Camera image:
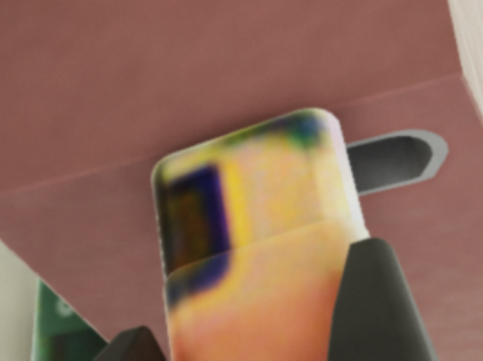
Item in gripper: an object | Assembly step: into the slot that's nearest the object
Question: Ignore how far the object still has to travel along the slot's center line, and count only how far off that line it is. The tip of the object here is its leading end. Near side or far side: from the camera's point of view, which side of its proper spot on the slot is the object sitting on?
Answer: Near side
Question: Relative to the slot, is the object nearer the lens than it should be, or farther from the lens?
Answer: Nearer
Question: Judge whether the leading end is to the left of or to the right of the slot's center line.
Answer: Left
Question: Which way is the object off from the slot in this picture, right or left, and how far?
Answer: Left, 10 mm
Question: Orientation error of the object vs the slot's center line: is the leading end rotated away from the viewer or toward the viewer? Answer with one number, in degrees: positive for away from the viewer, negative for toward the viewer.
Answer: 0.7
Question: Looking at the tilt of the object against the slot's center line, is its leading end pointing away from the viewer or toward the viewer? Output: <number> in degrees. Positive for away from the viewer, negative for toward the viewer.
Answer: 0.7
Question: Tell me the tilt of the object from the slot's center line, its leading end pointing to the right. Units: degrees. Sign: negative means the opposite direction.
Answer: -5.4
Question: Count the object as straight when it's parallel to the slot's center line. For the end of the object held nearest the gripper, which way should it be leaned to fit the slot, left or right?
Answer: left
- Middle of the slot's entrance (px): (338, 174)
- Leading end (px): (246, 149)
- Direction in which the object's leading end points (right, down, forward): [-0.15, -0.72, 0.68]
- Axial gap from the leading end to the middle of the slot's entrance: 3 mm
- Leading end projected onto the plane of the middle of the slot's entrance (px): (244, 127)
